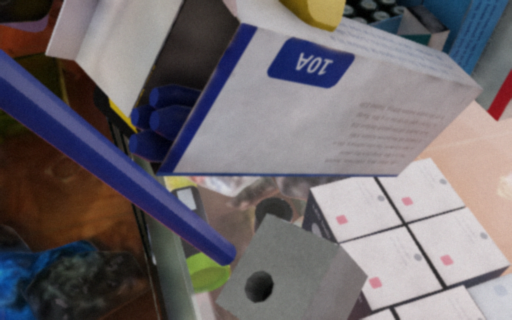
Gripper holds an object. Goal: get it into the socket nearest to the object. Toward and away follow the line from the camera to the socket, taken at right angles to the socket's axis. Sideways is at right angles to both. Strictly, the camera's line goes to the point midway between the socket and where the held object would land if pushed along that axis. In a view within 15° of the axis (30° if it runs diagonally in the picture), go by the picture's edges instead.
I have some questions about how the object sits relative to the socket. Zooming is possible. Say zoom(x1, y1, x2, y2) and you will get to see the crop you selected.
zoom(180, 190, 310, 320)
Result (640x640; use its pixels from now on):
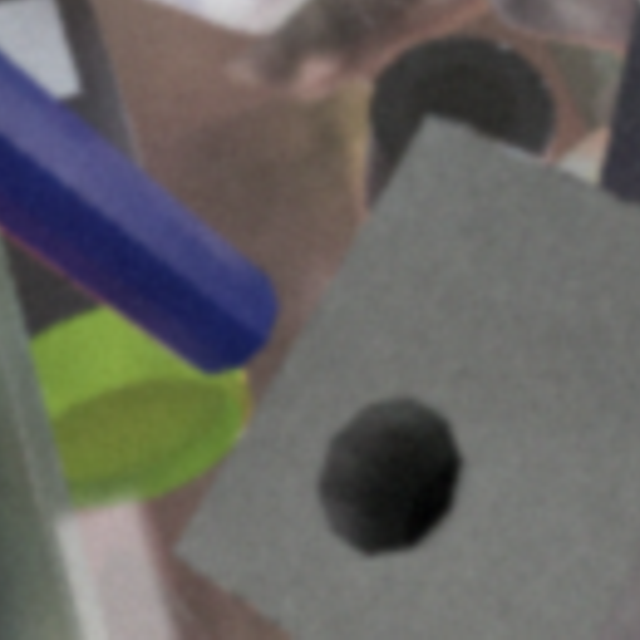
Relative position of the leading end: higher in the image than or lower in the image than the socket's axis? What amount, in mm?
higher, 2.8 mm
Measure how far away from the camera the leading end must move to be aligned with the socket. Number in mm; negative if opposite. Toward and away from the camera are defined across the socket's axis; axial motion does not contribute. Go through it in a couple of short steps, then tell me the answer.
Leading end at [227, 320], socket at [388, 475]
Gap along the axis ≈ 16.6 mm
Pushed straight in, it lands at [340, 396]
Its miss has a component of 83.1 px farther from the camera
Scale that way ≈ 11.92 px/mm
Offset = 83.1 / 11.92 = 7.0 mm
=> -7.0
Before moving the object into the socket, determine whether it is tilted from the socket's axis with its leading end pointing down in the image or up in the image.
down
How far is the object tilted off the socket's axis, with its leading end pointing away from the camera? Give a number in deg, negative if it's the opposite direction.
-6
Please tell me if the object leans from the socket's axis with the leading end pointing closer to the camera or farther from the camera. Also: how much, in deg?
closer, 6°
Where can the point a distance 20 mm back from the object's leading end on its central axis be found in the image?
[53, 185]
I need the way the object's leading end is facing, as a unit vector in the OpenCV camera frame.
[0.49, 0.55, 0.67]
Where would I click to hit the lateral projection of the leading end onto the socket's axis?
[277, 403]
